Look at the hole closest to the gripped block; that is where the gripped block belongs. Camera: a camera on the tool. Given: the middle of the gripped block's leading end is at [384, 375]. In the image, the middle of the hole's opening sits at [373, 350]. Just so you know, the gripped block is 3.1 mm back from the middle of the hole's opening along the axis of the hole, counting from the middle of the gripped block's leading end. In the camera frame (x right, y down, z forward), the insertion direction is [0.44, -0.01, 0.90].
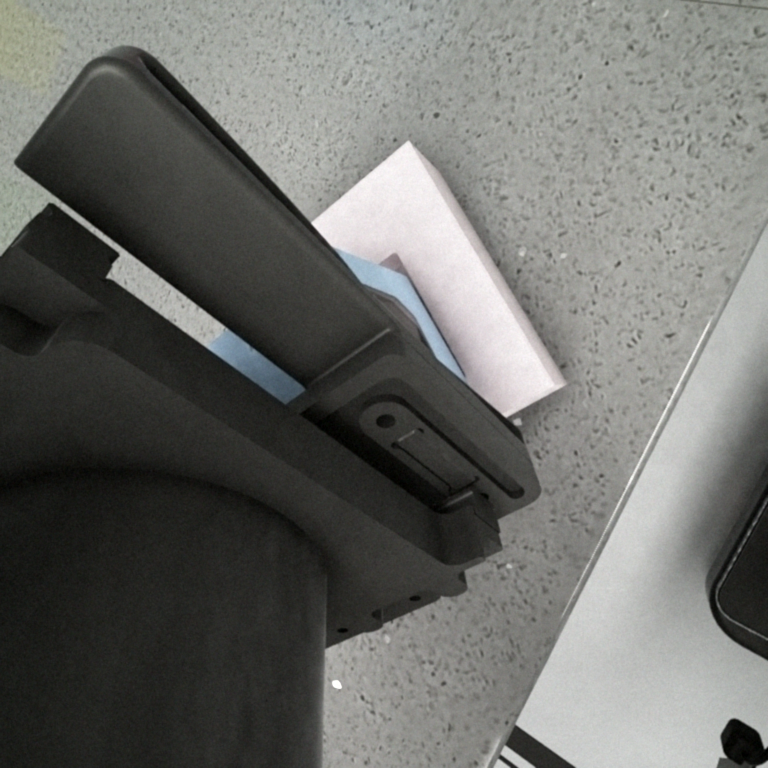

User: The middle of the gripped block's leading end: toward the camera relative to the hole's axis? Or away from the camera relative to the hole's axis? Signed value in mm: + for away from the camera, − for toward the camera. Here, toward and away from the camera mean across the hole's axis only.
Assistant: -7

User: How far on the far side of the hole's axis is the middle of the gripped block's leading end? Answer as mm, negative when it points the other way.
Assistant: -7

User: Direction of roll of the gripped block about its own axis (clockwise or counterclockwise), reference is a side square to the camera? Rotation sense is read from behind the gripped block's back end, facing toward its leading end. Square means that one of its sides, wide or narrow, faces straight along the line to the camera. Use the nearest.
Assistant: Counterclockwise

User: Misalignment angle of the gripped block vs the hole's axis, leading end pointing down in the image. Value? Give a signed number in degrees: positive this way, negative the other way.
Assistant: -1
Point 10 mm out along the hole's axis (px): [361, 349]
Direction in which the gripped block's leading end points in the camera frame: [0.44, -0.02, 0.90]
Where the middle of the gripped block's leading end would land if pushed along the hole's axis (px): [388, 375]
